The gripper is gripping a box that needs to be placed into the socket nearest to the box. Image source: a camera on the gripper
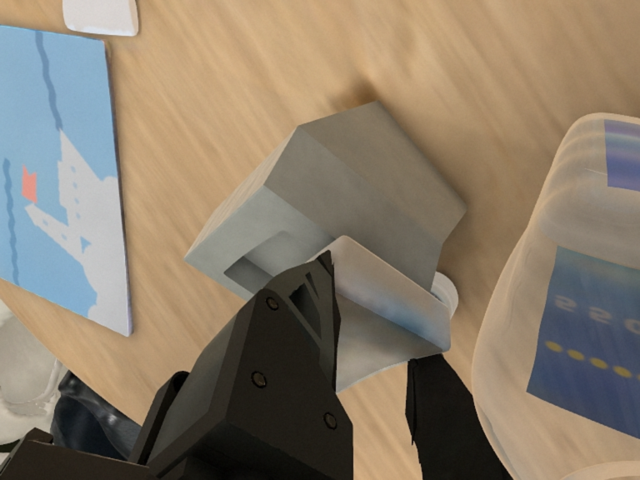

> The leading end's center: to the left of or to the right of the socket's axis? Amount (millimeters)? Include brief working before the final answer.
Leading end at (344, 305), socket at (295, 284)
Gap along the axis ≈ 15.4 mm
Pushed straight in, it lands at (356, 273)
Its miss has a component of 52.4 px right
Scale that way ≈ 2.3 px/mm
Offset = 52.4 / 2.3 = 22.8 mm
Final answer: right, 22.8 mm
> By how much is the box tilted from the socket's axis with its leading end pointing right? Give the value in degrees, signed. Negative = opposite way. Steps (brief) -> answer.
Leading end at (344, 305)
10 mm back along its center line: (340, 325)
If it were straight, that would be at (336, 327)
The difference has a component of 2.5 px right
At about 2.66 px/mm, that's 2.5 / 2.66 = 0.9 mm
Its tail end leans asin(0.9 / 10) = 5° that way, so its leading end points left
Final answer: -5
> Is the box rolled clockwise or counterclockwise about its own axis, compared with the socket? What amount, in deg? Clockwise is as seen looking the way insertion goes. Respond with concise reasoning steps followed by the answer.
Across its leading end, its midline runs from (293, 270) to (392, 337)
Matched to the socket, that would run from (293, 270) to (392, 337)
So it's rolled about 0°
Final answer: 0°
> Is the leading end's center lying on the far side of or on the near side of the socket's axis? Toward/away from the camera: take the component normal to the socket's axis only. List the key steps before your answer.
Leading end at (344, 305), socket at (295, 284)
Gap along the axis ≈ 15.4 mm
Pushed straight in, it lands at (356, 273)
Its miss has a component of 33.3 px to the near side
Scale that way ≈ 1.15 px/mm
Offset = 33.3 / 1.15 = 29.0 mm
Final answer: near side
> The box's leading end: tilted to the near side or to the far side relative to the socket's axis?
far side
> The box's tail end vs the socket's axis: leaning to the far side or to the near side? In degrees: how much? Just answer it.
near side, 11°
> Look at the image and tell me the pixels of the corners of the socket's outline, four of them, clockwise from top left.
(220, 272), (283, 226), (382, 298), (303, 327)
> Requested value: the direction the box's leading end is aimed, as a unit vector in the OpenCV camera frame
[0.21, -0.67, 0.71]
